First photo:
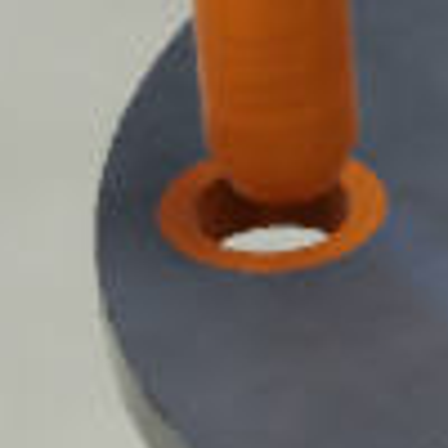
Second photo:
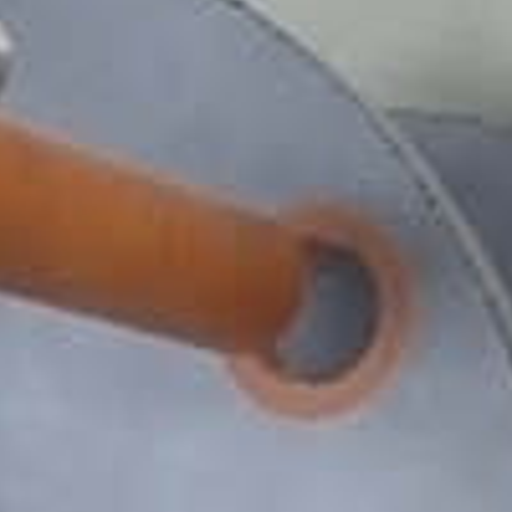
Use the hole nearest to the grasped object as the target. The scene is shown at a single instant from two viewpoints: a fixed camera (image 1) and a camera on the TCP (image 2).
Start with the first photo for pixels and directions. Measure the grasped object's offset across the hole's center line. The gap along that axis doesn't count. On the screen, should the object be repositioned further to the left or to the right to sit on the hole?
It should be repositioned further to the left.
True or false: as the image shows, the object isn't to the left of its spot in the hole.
True
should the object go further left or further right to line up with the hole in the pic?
further left
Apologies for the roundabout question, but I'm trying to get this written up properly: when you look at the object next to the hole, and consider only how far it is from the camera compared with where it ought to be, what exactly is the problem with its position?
It's too close to the camera
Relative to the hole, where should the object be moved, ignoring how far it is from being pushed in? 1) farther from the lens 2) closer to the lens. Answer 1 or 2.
1
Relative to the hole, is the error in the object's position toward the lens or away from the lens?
Toward the lens
